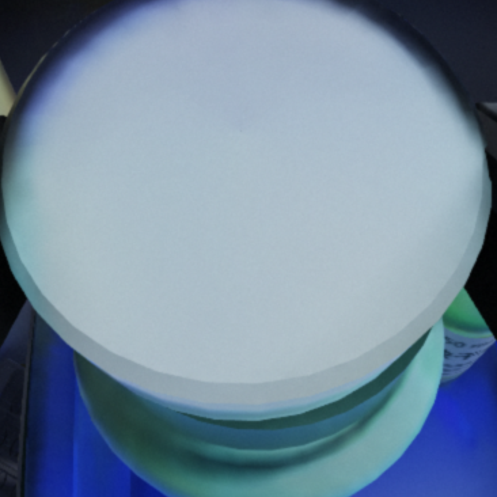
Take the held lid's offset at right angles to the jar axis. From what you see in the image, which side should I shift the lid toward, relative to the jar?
The right

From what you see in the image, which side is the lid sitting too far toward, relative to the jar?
The left

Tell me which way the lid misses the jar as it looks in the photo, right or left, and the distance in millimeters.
Left, 2.6 millimeters

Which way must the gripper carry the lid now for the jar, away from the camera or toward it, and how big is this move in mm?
Toward the camera, 3.8 mm.

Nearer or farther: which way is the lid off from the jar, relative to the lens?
Farther

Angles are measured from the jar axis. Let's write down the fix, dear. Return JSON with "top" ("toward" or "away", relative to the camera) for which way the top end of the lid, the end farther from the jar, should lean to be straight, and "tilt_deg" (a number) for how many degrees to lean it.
{"top": "away", "tilt_deg": 7.0}

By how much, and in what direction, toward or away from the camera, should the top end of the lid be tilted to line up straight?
7.0° away from the camera

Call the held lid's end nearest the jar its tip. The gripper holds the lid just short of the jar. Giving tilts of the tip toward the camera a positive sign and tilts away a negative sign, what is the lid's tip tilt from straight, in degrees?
-7.0°
